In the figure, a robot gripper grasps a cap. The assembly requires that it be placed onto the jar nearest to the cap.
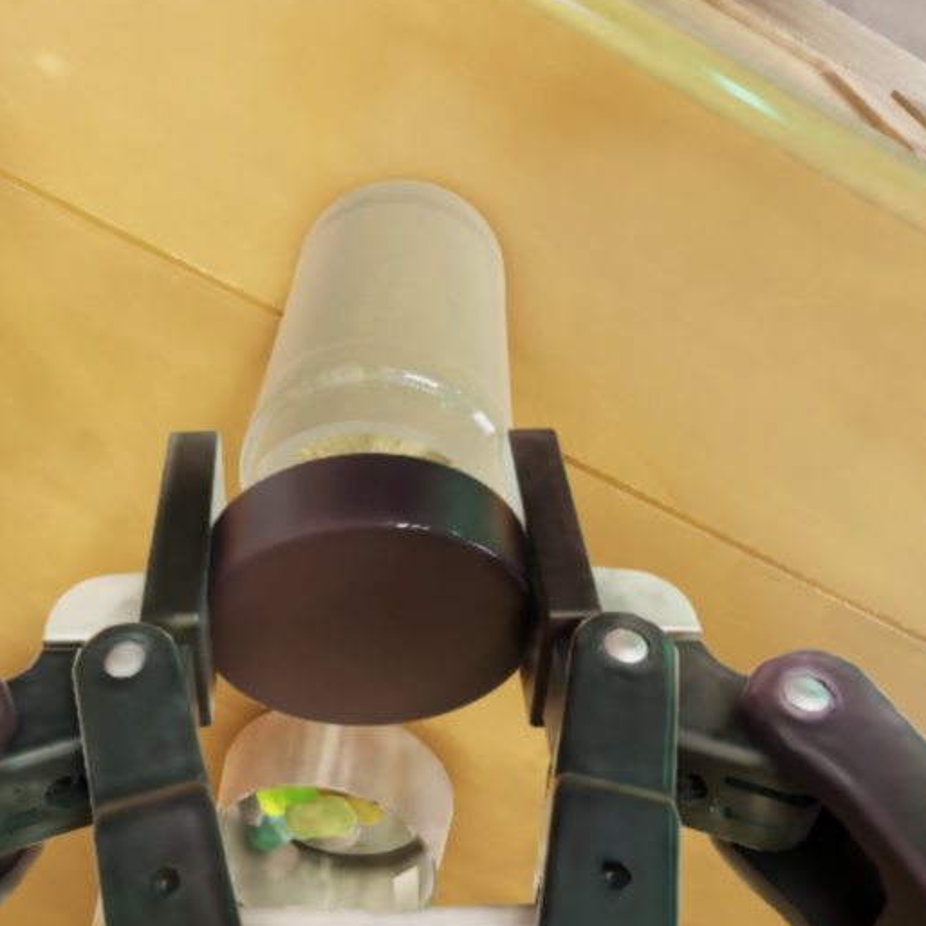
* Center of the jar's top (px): x=370, y=534
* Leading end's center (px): x=365, y=564
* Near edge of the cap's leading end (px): x=382, y=451
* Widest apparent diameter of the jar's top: 271 px
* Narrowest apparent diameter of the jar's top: 209 px
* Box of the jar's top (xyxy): [239, 421, 506, 634]
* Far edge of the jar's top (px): x=358, y=634
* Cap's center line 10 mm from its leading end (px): x=367, y=624
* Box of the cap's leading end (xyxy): [204, 451, 527, 658]
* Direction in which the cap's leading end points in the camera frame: [0.00, -0.69, 0.72]
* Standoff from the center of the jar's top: 6.9 mm
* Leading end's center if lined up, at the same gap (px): x=366, y=565
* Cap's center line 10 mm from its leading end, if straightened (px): x=359, y=614
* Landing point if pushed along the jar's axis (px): x=369, y=533

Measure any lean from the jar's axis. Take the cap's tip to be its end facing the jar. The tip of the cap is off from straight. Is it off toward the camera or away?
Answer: toward

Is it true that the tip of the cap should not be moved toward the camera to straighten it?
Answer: Yes

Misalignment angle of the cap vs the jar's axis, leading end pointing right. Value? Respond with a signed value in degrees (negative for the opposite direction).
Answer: -7

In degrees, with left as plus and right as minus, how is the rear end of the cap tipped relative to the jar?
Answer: -7°
